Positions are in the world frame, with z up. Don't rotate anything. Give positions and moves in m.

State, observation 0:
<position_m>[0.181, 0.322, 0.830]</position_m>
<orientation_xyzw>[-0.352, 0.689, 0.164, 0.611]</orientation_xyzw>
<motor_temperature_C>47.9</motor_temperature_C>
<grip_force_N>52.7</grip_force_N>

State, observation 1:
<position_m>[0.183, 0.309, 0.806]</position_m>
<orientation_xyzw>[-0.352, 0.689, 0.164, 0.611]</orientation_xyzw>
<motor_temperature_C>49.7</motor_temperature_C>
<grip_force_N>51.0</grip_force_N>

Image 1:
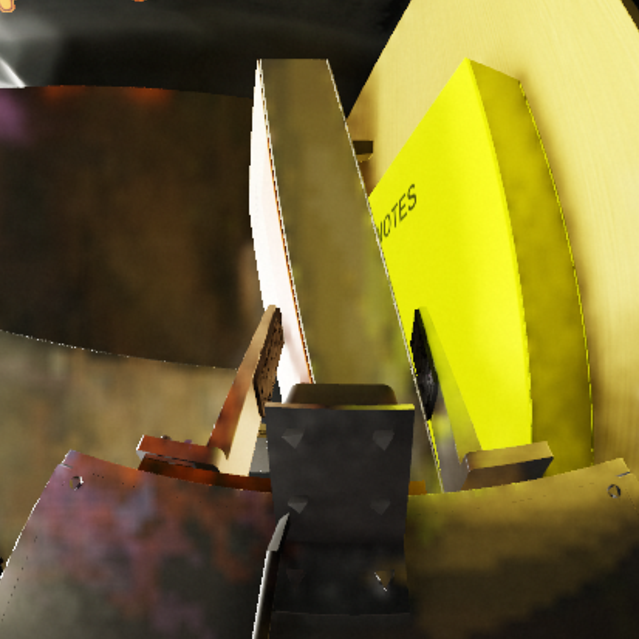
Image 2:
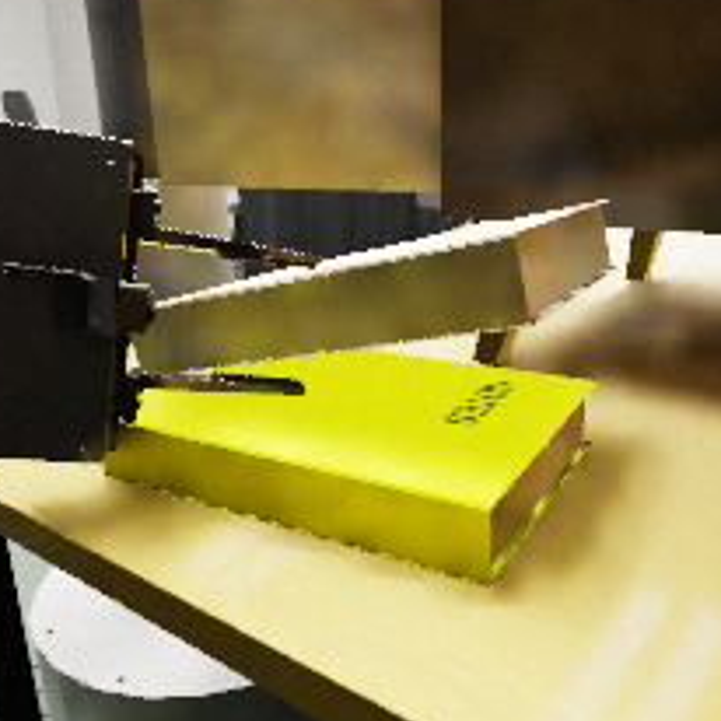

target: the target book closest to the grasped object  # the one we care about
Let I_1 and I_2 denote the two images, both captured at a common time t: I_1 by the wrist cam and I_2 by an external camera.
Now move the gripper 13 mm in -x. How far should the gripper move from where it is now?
[-0.013, 0.000, 0.000]
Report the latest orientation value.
[-0.352, 0.689, 0.164, 0.611]
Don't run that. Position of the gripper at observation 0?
[0.181, 0.322, 0.830]
